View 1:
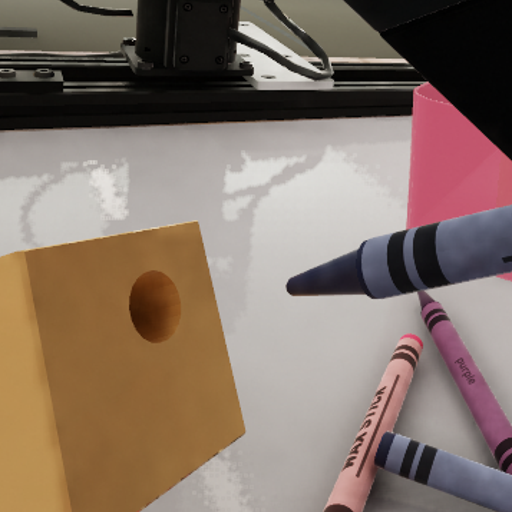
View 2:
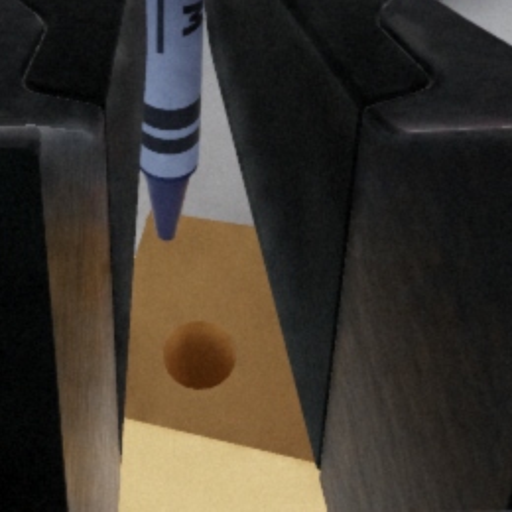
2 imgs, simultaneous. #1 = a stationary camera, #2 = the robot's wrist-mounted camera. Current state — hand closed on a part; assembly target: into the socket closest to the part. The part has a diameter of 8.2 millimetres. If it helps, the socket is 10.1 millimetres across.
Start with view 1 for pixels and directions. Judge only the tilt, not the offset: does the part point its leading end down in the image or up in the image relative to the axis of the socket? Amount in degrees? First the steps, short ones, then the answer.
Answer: Leading end at [289, 287]
30 mm back along its center line: [481, 244]
If it were straight, that would be at [485, 228]
The difference has a component of 13.5 px down in the image
At about 7.72 px/mm, that's 13.5 / 7.72 = 1.7 mm
Its tail end leans asin(1.7 / 30) = 3° that way, so its leading end points up in the image
So: 3° up

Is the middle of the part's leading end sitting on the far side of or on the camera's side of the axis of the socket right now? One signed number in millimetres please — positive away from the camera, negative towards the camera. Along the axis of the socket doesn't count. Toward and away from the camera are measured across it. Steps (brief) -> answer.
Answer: View 1: leading end at [289, 287], socket at [156, 306]
View 2: leading end at [166, 235], socket at [199, 354]
Let g be the gap along the axis, d the offset away from view 1's camera, and s the offset downward in view 1
s ≈ 2.9 mm
In view 1 it looks 16.7 mm out along the axis: 0.77 g + 0.64 d - 0.01 s = 16.7
In view 2 it looks -2.0 mm across the axis (right is positive): -0.92 d + 0.39 s = -2.0
Solving: g = 18.9 mm, d = 3.4 mm
So: 3.4

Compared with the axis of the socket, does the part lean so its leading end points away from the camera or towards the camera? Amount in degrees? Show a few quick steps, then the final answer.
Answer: If it were straight, the part would be seen about 60° from end-on
It's seen about 53° from end-on
Its tail end leans 60 - 53 = 7° towards the camera, so its leading end points away from the camera
So: 7° away
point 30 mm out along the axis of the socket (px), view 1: [343, 248]
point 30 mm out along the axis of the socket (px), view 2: [174, 197]
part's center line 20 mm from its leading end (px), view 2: [167, 120]
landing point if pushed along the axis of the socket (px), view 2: [181, 330]
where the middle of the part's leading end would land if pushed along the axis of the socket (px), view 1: [175, 321]

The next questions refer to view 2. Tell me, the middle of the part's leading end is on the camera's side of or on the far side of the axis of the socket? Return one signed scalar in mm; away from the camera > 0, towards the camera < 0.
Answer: 4.0

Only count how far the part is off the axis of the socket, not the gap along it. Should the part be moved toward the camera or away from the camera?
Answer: toward the camera
